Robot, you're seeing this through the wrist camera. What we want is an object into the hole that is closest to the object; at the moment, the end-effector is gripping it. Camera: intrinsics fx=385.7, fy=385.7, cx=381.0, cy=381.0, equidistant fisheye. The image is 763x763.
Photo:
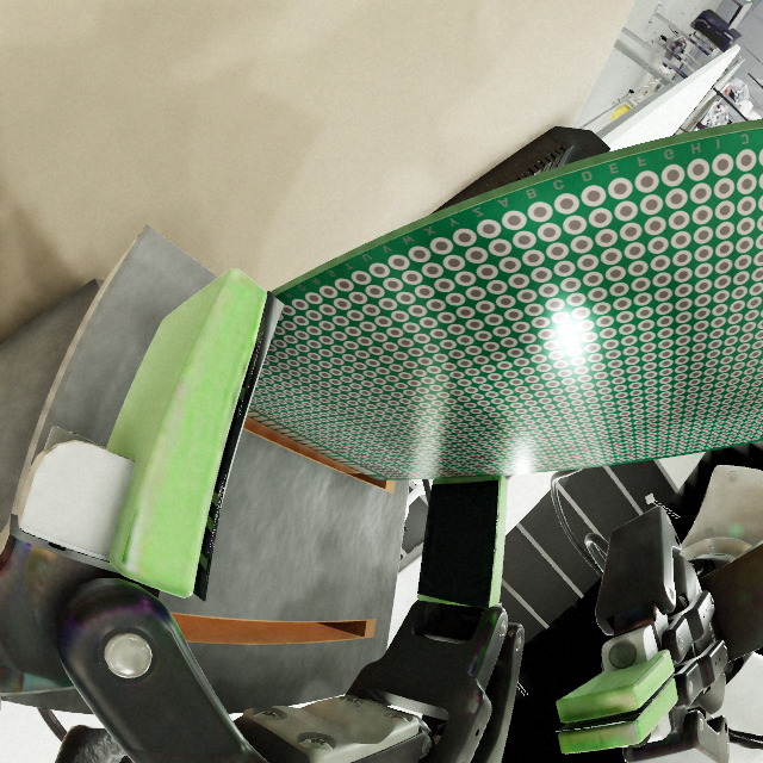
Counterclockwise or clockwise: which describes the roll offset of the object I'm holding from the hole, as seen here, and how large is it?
Clockwise, 2°.

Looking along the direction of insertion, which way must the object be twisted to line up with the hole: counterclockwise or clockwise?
counterclockwise

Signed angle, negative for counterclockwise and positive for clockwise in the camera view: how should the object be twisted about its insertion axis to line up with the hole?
-2°

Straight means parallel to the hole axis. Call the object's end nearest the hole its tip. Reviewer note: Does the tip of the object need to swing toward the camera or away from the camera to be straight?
The tip needs to swing 2° toward the camera.

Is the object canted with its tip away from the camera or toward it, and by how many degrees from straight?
Tip away from the camera, 2°

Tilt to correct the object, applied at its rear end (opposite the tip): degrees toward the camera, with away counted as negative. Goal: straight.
-2°

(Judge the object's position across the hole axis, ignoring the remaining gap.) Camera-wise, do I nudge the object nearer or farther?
farther

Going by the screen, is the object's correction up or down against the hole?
The correction is down on the screen.

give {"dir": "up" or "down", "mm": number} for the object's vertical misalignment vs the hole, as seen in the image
{"dir": "up", "mm": 3}
